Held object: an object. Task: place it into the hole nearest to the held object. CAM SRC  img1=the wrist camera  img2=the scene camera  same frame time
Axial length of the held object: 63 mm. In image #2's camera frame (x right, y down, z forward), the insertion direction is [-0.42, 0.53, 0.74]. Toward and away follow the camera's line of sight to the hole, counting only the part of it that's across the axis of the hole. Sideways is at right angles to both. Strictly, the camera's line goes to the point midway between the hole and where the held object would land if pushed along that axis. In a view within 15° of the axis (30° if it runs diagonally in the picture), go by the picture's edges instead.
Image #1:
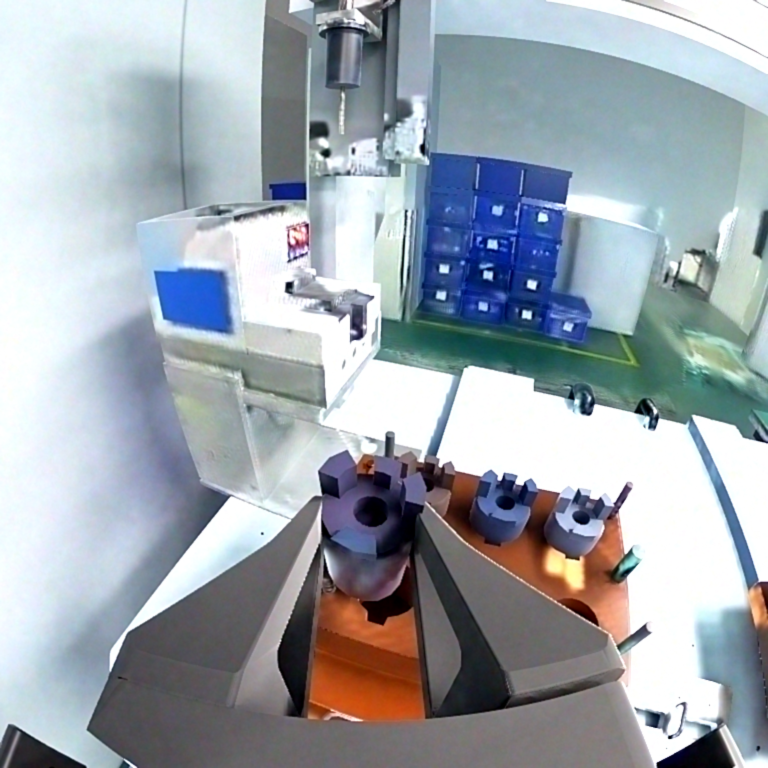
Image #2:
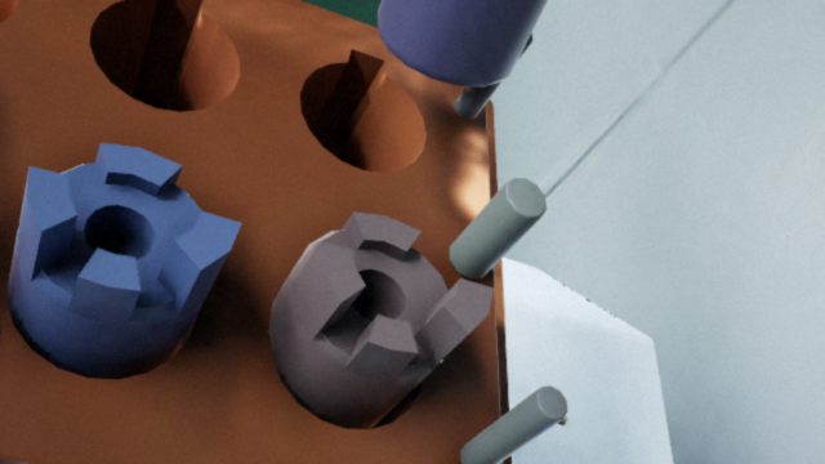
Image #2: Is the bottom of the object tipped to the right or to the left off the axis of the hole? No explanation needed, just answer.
right
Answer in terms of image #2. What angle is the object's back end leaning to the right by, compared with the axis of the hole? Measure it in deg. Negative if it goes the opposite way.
-8
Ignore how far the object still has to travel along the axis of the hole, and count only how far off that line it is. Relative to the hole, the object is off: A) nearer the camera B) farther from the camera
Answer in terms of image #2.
B
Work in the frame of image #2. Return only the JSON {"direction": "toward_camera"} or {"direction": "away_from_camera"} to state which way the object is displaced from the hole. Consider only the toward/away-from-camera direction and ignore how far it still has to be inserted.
{"direction": "away_from_camera"}
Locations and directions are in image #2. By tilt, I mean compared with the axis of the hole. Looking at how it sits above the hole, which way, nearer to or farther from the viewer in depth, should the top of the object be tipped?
Toward the viewer
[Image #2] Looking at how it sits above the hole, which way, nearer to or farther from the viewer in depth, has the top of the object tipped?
Away from the viewer
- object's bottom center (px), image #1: (366,567)
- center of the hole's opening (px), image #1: (386,591)
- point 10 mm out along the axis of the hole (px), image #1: (387,581)
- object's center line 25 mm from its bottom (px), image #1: (367,545)
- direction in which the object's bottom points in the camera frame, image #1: [-0.05, 0.72, 0.69]
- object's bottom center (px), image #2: (443,45)
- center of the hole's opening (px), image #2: (364,108)
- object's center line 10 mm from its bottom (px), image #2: (462,3)
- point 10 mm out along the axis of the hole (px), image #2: (383,78)
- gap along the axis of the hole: 21 mm
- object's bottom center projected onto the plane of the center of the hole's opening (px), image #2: (400,110)
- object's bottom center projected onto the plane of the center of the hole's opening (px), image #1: (366,590)
